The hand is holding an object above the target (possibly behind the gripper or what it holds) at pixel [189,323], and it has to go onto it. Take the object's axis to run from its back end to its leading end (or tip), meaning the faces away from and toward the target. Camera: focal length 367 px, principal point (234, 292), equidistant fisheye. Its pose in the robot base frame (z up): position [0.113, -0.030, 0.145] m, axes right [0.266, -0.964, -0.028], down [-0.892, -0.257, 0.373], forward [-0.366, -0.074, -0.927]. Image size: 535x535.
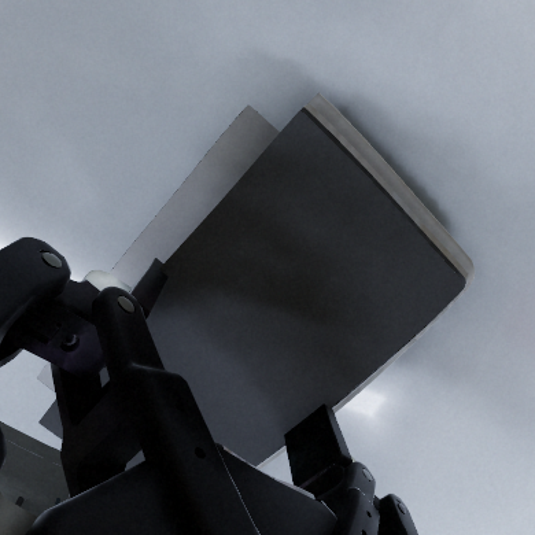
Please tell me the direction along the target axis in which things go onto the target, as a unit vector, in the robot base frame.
[0.00, 0.00, -1.00]
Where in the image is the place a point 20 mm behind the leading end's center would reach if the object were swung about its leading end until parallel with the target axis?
(253, 375)
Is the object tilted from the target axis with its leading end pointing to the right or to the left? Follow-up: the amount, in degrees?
Left, 1°
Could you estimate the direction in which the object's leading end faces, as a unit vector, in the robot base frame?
[-0.02, 0.02, -1.00]
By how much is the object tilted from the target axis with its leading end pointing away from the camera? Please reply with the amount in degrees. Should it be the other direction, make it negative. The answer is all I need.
1
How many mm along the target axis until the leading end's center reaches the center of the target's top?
15.2 mm
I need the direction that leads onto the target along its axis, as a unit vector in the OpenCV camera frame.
[0.03, -0.37, 0.93]
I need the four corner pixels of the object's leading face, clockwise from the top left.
(322, 89), (474, 269), (206, 497), (55, 403)
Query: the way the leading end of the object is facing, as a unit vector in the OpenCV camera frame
[0.00, -0.36, 0.93]
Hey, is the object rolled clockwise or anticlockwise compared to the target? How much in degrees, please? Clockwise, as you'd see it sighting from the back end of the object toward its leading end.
0°
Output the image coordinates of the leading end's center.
(252, 347)
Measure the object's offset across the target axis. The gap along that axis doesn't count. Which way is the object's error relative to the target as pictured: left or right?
Right
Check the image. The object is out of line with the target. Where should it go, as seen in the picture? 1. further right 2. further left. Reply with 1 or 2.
2
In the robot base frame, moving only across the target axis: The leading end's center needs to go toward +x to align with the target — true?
No
